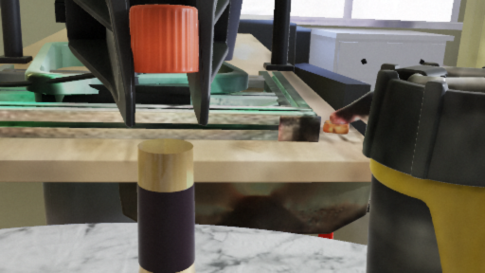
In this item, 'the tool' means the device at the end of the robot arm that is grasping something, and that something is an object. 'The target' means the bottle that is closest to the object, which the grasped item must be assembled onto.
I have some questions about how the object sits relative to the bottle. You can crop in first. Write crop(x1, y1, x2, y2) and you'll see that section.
crop(20, 0, 280, 260)
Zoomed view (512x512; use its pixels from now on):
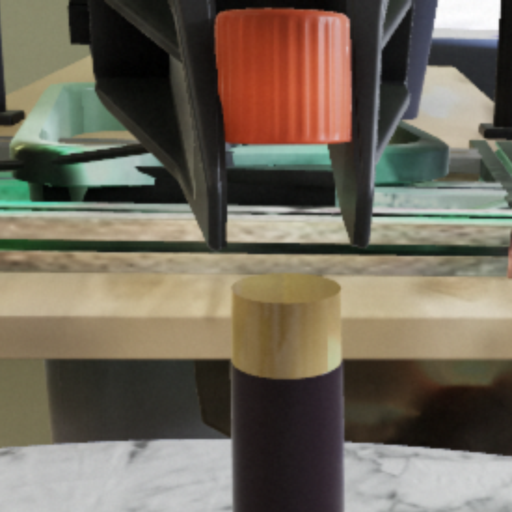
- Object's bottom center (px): (285, 141)
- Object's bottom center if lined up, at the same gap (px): (286, 139)
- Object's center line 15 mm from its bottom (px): (283, 54)
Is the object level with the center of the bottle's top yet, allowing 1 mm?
No
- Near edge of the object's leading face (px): (285, 144)
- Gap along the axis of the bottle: 27.7 mm
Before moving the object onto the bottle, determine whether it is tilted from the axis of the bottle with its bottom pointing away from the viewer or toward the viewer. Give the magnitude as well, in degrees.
5° toward
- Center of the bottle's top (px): (286, 287)
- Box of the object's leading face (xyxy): [218, 137, 351, 144]
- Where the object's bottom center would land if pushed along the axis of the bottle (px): (286, 290)
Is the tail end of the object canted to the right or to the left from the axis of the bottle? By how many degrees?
1° left
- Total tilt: 5°
